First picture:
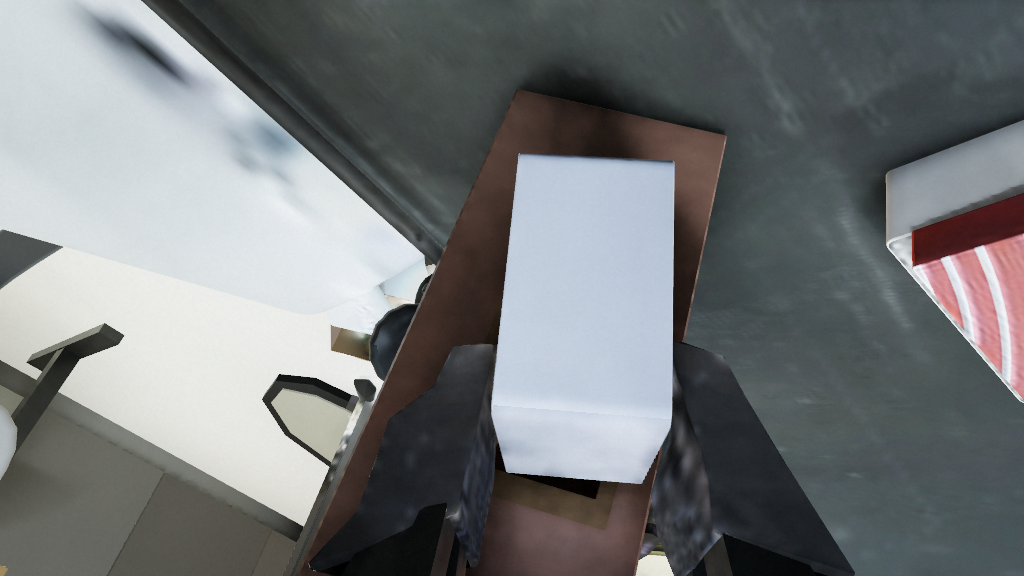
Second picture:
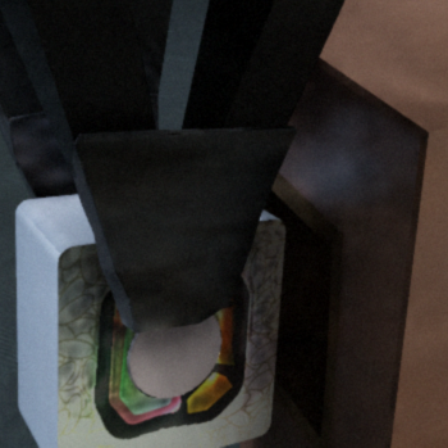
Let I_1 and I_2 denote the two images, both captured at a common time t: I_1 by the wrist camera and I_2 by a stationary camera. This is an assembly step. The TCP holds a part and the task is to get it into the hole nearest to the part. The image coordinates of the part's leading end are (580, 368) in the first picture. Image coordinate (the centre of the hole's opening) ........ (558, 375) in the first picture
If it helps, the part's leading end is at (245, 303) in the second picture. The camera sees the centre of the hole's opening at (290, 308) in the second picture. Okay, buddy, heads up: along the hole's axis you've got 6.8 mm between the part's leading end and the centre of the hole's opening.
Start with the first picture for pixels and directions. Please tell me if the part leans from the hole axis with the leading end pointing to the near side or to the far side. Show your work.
If it were straight, the part would be seen about 30° from end-on
It's seen about 19° from end-on
Its back end leans 30 - 19 = 11° to the near side, so its leading end points to the far side
Answer: Far side
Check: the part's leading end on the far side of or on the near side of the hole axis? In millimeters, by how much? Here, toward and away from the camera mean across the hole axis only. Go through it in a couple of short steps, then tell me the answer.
The first picture: leading end at (580, 368), hole at (558, 375)
The second picture: leading end at (245, 303), hole at (290, 308)
Let g be the gap along the axis, d the offset away from the first picture's camera, and s the offset to the right in the first picture
s ≈ 3.6 mm
In the first picture it looks 1.9 mm out along the axis: 0.48 g + 0.88 d - 0.02 s = 1.9
In the second picture it looks 7.0 mm out along the axis: 0.92 g + 0.24 d + 0.31 s = 7.0
Solving: g = 6.8 mm, d = -1.5 mm
Answer: Near side, 1.5 mm
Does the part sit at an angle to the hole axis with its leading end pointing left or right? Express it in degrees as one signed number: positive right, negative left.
2
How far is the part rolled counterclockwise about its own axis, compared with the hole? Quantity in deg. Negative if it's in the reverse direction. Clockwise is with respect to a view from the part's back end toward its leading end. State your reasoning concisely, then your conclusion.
Across its leading end, its midline runs from (517, 363) to (643, 372)
Matched to the hole, that would run from (520, 351) to (642, 384)
So it's rolled about 11° counterclockwise
Answer: 11
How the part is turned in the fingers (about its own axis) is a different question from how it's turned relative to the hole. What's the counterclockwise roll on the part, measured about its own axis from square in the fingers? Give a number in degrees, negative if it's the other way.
-3
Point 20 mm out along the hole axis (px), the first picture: (567, 316)
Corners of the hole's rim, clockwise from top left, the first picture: (525, 272), (647, 303), (598, 500), (457, 457)
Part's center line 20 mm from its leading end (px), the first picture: (584, 323)
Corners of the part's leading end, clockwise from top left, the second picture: (222, 179), (287, 218), (270, 433), (211, 373)
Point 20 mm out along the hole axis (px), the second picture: (184, 344)
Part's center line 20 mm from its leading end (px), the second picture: (139, 323)
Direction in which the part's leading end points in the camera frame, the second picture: [0.87, -0.09, 0.49]
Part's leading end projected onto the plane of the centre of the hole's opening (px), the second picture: (279, 291)
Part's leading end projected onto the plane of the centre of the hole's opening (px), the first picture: (576, 386)
